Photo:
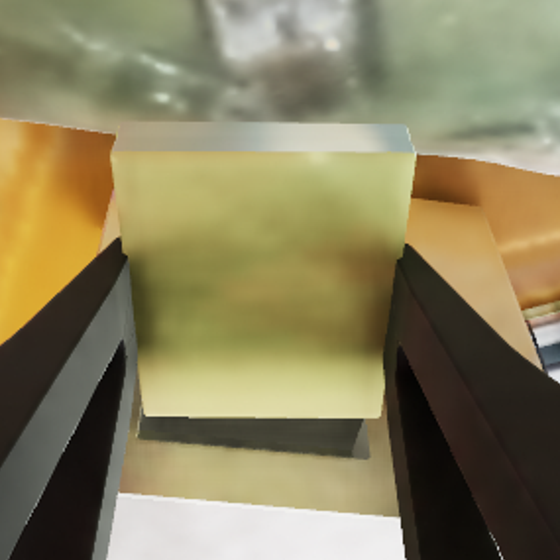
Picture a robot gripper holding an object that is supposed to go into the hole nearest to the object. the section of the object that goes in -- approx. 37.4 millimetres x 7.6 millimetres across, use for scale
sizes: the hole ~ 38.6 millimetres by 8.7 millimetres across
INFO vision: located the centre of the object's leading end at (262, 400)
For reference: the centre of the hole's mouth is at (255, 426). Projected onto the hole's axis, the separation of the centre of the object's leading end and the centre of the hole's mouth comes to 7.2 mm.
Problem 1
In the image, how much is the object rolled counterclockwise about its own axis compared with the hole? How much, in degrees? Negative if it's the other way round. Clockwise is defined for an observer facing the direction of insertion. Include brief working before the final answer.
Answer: Across its leading end, its midline runs from (146, 399) to (377, 401)
Matched to the hole, that would run from (146, 400) to (377, 400)
So it's rolled about 0°
Answer: 0
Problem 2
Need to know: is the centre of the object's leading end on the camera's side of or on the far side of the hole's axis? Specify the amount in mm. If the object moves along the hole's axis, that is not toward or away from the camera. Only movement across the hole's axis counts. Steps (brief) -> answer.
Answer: Leading end at (262, 400), hole at (255, 426)
Gap along the axis ≈ 7.2 mm
Pushed straight in, it lands at (255, 427)
Its miss has a component of 0.7 px towards the camera
Scale that way ≈ 5.22 px/mm
Offset = 0.7 / 5.22 = 0.1 mm
Answer: camera's side, 0.1 mm
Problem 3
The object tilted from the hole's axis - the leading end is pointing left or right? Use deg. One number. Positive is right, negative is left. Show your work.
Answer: Leading end at (262, 400)
50 mm back along its center line: (264, 142)
If it were straight, that would be at (324, 151)
The difference has a component of 59.7 px left
At about 7.87 px/mm, that's 59.7 / 7.87 = 7.6 mm
Its back end leans asin(7.6 / 50) = 9° that way, so its leading end points right
Answer: 9
